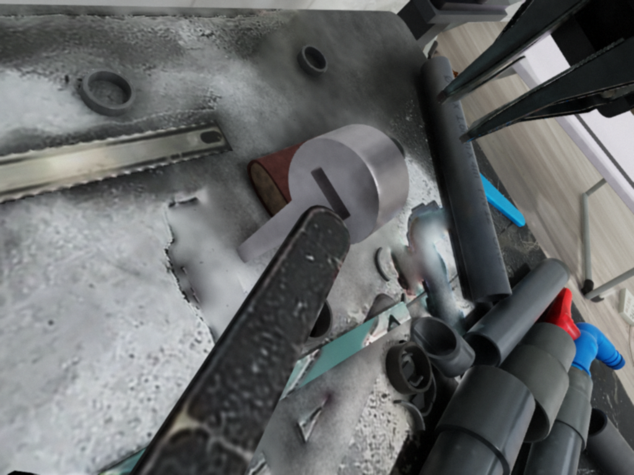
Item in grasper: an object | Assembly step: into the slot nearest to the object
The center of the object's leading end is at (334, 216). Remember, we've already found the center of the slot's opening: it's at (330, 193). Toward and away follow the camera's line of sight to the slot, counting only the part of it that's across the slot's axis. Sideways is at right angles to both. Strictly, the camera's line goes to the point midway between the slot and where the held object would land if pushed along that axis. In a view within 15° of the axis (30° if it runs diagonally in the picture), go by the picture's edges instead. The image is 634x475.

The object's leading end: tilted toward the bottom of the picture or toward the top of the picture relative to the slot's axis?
Up
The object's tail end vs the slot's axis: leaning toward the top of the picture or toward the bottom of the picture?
Down
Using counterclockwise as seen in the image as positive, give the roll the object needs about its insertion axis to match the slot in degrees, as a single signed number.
-3
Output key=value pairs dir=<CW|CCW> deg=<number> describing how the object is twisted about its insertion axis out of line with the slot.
dir=CCW deg=3
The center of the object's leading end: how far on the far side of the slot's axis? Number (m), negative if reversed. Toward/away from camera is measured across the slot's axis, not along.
-0.004
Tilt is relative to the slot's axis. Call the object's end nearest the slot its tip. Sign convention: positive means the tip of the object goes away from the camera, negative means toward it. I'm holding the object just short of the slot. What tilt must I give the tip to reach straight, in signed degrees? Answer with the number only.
-8
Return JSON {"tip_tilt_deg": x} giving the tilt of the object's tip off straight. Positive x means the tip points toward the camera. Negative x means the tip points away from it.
{"tip_tilt_deg": -8}
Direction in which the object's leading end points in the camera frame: [0.34, -0.59, 0.73]
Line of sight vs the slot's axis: 42°
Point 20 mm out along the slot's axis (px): (295, 213)
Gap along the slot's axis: 0.008 m
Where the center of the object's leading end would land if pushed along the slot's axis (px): (347, 208)
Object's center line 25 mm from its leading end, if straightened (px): (287, 245)
